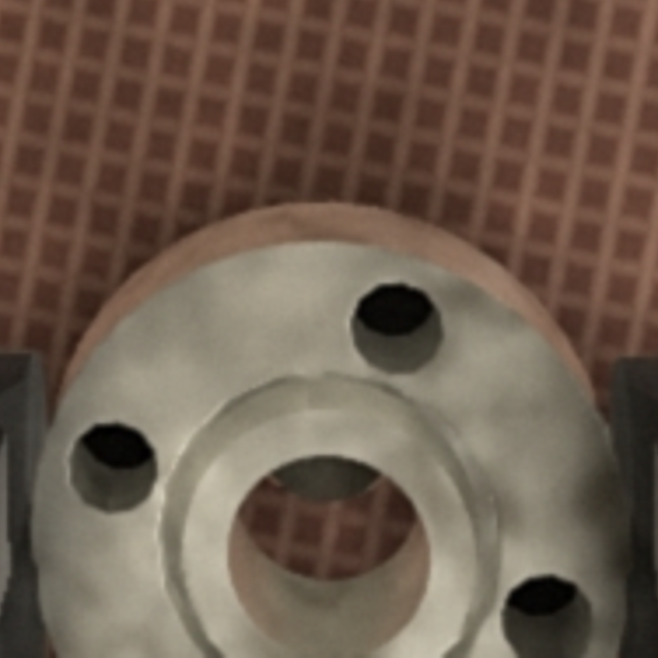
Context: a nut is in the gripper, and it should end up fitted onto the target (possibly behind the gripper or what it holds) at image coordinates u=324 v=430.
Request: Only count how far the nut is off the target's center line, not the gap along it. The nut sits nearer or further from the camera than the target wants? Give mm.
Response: Further, 2 mm.
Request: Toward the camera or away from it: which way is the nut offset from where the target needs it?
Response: Away
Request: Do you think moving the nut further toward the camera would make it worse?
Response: No
